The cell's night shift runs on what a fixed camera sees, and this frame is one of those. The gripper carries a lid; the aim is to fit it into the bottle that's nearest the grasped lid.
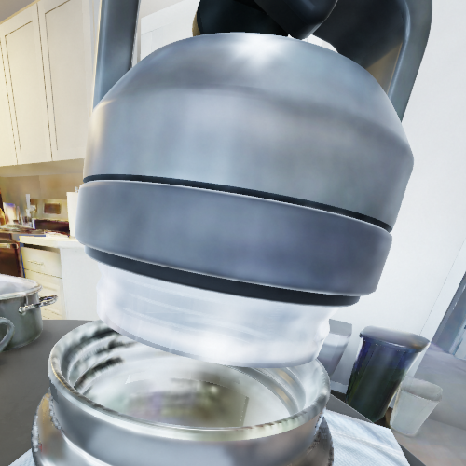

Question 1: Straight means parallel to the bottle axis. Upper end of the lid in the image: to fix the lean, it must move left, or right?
left
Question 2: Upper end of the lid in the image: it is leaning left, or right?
right
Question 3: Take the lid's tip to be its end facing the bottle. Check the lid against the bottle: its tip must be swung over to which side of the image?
Right
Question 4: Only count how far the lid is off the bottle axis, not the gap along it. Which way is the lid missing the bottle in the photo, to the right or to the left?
It's missing it to the right.
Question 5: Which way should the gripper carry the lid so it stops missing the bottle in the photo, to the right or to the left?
It should carry it to the left.
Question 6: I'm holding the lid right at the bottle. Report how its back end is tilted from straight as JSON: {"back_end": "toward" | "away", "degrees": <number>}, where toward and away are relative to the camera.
{"back_end": "away", "degrees": 1.5}
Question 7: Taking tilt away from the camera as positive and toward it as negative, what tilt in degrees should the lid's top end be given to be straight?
-1.5°
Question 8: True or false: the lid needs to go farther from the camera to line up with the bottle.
False
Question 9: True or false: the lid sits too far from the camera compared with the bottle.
True
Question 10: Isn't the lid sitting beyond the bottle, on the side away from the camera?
Yes
